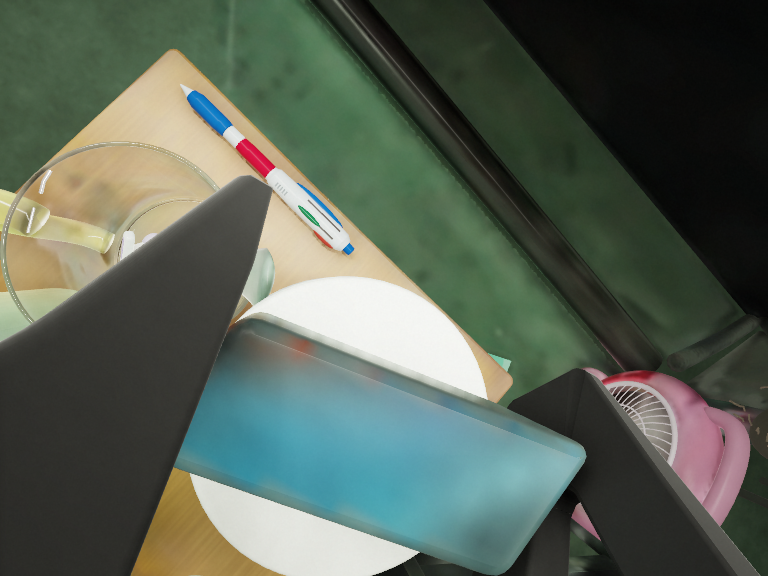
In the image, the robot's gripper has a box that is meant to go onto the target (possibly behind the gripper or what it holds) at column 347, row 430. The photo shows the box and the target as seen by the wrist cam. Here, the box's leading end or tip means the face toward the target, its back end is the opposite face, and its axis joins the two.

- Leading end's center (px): (344, 401)
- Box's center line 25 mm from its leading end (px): (375, 449)
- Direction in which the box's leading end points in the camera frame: [-0.20, 0.02, 0.98]
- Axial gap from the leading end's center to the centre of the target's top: 40 mm
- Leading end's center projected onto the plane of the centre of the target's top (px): (321, 361)

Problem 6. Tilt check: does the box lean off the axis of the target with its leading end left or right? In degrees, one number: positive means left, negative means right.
0

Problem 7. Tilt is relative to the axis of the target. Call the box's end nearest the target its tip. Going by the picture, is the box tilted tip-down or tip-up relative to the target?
tip-down

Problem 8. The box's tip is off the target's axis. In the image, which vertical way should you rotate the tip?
Up

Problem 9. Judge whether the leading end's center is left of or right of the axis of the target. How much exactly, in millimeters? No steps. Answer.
Left, 6 mm

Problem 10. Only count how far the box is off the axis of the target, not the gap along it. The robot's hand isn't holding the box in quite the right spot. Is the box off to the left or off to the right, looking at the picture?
It's off to the left.

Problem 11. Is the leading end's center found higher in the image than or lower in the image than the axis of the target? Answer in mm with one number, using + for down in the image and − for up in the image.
-16

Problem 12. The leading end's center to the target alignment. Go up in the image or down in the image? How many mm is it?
Down, 16 mm
